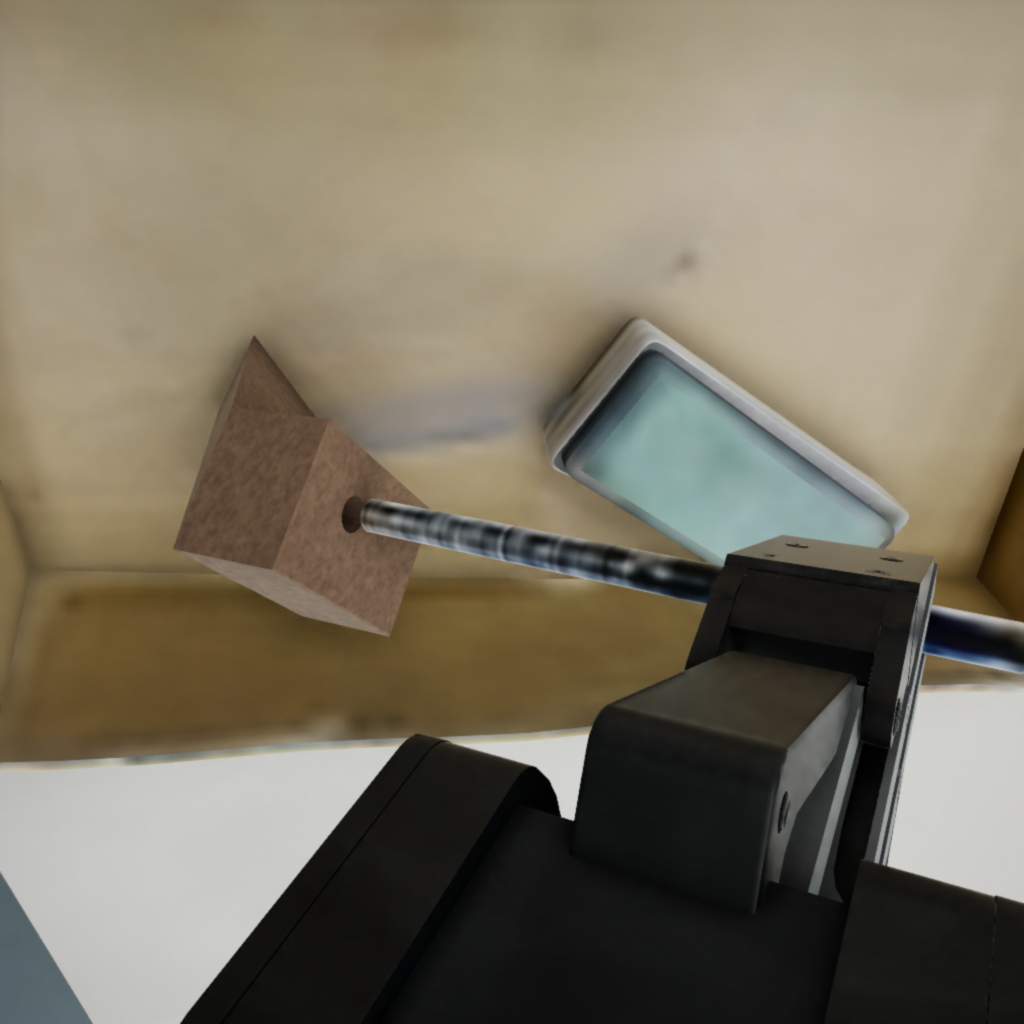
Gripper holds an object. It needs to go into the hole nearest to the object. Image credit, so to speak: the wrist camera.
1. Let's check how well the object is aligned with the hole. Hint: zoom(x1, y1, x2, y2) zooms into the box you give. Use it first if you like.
zoom(290, 420, 480, 610)
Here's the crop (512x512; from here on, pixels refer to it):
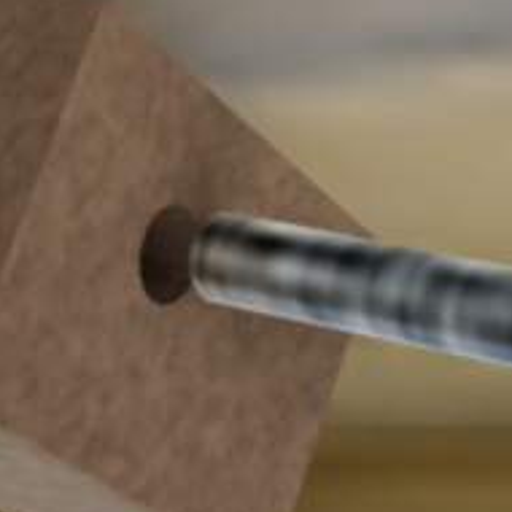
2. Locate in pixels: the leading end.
(211,255)
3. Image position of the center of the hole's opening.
(170,254)
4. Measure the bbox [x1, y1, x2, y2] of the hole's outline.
[139, 203, 200, 305]
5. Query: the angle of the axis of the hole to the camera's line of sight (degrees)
55°
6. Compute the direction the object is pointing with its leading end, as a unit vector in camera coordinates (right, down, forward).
[-0.86, -0.16, 0.49]
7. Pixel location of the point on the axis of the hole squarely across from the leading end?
(200,259)
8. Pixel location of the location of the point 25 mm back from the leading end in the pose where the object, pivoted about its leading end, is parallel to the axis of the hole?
(464,298)
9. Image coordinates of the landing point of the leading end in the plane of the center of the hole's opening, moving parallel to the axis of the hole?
(181,249)
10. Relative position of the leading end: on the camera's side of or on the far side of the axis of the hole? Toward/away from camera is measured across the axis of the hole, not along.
Far side
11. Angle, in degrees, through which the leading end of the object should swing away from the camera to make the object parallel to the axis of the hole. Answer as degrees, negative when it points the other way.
-4
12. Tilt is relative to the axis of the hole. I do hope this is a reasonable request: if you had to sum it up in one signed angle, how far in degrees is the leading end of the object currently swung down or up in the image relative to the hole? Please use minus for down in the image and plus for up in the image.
+2°
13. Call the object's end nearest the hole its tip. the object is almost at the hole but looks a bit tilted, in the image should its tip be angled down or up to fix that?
its tip should be angled down.
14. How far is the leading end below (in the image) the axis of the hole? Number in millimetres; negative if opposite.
-0.6
